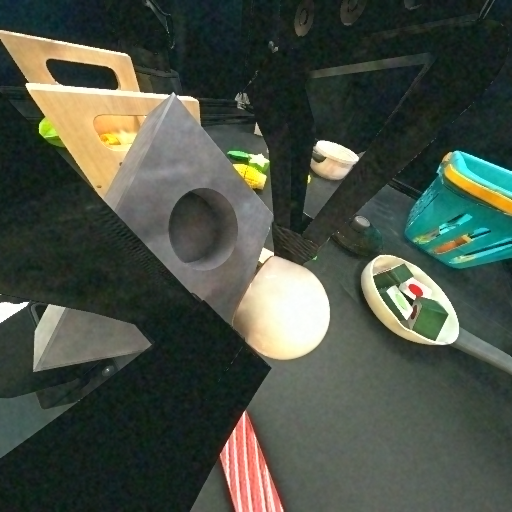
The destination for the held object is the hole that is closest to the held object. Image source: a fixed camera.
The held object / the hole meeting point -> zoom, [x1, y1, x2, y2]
[110, 140, 380, 410]
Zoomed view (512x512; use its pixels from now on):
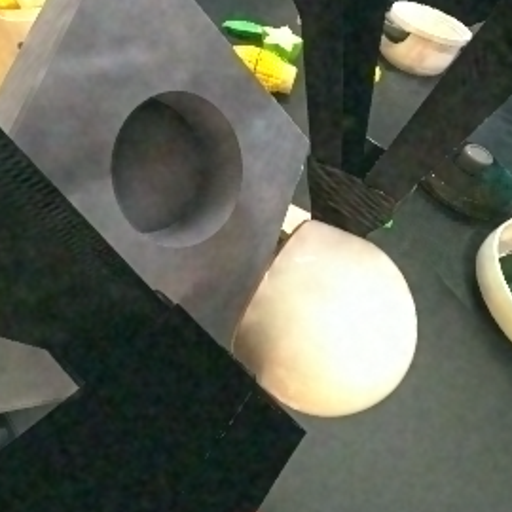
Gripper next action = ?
Tilt the held object's tail end 12.9° toward the top of the picture and 18.7° toward the viewer, pivoting on its leading end. Move the held object 22 mm toward the top of the picture and 10 mm toward the viewer. Then guide it straight in.
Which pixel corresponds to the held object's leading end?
(275, 285)
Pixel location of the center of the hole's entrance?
(190, 173)
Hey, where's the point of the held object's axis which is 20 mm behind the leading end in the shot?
(352, 332)
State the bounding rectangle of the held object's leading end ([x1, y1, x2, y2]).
[227, 216, 311, 358]
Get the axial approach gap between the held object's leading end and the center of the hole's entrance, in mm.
29
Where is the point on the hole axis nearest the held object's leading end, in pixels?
(275, 185)
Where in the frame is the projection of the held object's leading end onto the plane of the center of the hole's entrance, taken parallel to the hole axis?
(197, 255)
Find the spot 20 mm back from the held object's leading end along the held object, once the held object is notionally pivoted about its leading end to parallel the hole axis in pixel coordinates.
(355, 316)
